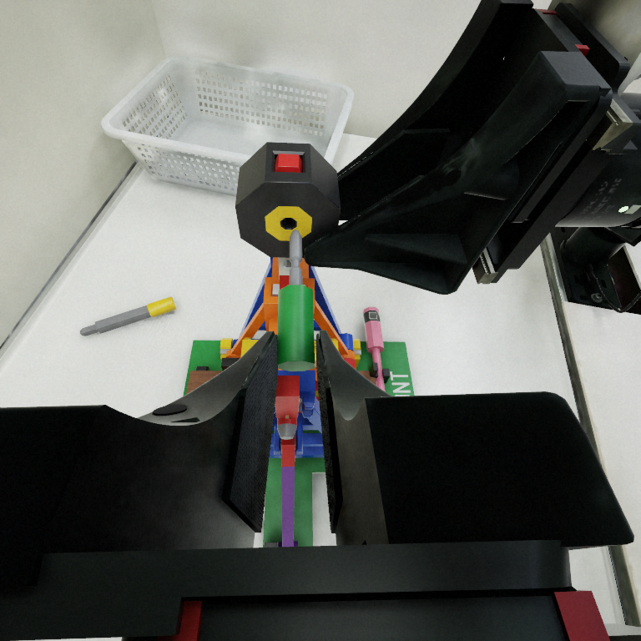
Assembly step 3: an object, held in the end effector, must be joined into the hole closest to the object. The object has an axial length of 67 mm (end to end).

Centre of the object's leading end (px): (295, 231)
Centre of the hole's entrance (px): (288, 224)
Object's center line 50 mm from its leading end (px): (296, 327)

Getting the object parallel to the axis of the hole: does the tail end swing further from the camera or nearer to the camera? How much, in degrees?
Nearer, 7.8°

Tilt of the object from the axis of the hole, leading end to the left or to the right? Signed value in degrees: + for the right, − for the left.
0.5
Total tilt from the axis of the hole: 7.8°
